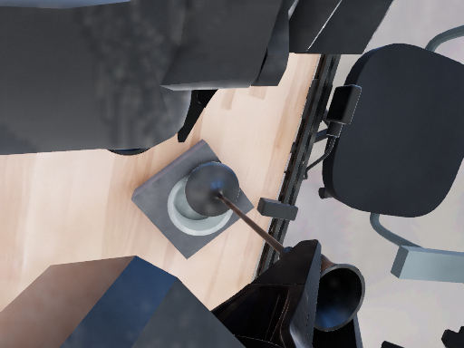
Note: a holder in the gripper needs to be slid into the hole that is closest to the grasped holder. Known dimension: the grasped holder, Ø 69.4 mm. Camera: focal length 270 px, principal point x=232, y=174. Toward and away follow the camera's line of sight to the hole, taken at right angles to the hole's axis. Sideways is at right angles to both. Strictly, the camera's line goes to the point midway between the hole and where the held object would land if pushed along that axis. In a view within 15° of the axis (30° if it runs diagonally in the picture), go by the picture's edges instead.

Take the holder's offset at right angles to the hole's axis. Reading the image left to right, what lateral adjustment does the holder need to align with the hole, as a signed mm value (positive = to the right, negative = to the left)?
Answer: -20 mm
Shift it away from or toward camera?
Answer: Away
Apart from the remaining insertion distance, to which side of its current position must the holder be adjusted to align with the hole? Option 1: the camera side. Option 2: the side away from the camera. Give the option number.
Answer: 2
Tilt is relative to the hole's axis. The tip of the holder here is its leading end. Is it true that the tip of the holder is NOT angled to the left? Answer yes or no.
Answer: no
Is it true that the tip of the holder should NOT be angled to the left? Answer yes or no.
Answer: yes
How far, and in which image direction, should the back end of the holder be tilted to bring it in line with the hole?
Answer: 6° to the left
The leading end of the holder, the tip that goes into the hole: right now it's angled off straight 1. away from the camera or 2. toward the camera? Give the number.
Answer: 1
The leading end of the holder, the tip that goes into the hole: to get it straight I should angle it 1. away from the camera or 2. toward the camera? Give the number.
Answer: 2
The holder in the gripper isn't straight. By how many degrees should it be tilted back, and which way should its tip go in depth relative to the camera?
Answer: 2°, tip toward the camera
